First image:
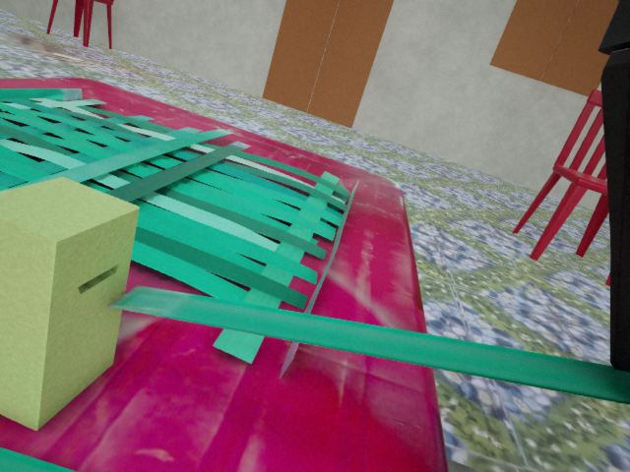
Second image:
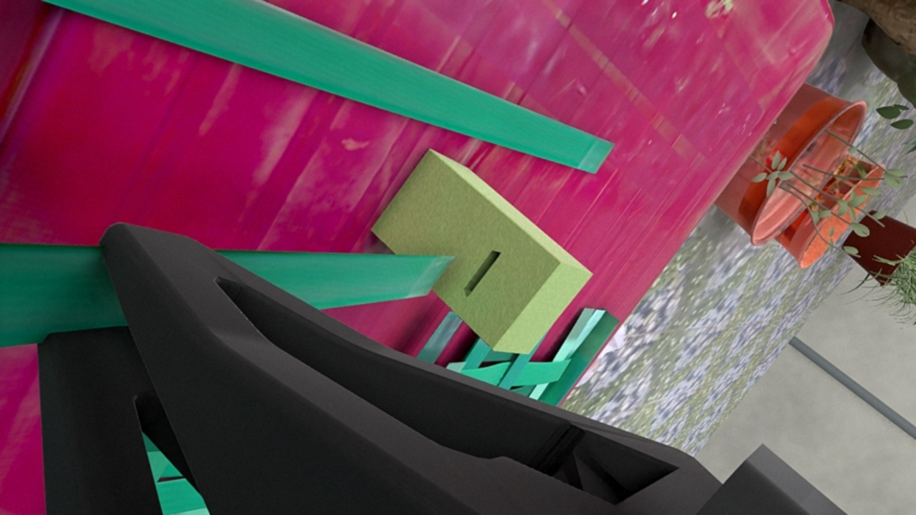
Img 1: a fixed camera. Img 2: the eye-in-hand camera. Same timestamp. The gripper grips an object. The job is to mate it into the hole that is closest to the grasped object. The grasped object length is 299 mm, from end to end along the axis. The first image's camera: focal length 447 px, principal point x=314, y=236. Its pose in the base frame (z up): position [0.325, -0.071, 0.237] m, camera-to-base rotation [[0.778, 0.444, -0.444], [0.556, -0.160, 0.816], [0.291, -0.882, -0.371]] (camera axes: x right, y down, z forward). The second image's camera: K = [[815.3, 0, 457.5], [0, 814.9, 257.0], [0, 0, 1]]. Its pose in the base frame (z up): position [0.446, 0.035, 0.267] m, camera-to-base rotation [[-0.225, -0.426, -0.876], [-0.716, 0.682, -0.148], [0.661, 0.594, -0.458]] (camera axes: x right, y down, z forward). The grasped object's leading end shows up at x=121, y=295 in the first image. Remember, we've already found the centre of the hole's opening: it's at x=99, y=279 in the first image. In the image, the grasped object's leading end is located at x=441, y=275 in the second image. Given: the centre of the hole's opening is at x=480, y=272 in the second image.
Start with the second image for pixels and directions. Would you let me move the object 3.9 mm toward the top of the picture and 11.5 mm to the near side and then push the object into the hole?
Not yet. Tilt the object's rear end 5° toward the top of the picture and 14° to the far side, pivoting on its leading end. Then make that move, and push it straight in.
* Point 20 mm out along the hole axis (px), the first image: x=162, y=304
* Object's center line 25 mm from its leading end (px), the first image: x=195, y=308
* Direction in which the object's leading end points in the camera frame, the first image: [-0.97, -0.13, 0.22]
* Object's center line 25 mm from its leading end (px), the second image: x=414, y=276
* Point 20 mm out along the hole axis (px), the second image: x=448, y=263
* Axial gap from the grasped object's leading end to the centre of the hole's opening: 2.6 mm
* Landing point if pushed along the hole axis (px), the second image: x=445, y=276
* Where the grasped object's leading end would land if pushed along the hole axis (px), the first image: x=114, y=292
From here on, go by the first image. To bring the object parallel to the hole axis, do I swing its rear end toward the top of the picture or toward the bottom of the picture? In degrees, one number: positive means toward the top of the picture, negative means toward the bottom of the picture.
-11
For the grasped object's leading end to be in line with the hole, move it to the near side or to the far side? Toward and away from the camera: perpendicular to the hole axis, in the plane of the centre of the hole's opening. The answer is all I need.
Near side
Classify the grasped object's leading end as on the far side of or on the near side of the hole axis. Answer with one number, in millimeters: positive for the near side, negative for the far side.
-12.0
